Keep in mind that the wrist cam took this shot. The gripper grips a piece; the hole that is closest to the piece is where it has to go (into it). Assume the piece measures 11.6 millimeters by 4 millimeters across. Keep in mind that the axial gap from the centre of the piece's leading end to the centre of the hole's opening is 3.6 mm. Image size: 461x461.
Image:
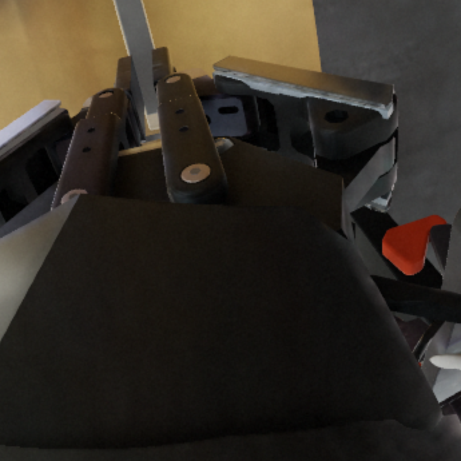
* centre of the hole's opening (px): [156, 136]
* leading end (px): [162, 126]
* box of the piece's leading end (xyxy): [150, 121, 175, 131]
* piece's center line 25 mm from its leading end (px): [148, 74]
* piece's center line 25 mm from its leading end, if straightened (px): [146, 74]
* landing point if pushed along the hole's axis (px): [164, 133]

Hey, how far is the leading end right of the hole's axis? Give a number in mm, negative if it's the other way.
3.8

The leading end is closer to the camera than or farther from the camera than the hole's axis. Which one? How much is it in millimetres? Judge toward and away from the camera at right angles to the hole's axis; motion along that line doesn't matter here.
0.5 mm farther

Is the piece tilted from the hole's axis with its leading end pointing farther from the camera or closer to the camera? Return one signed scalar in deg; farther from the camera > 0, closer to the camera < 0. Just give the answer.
2

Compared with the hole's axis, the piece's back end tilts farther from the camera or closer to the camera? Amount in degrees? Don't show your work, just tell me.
2° closer
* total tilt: 2°
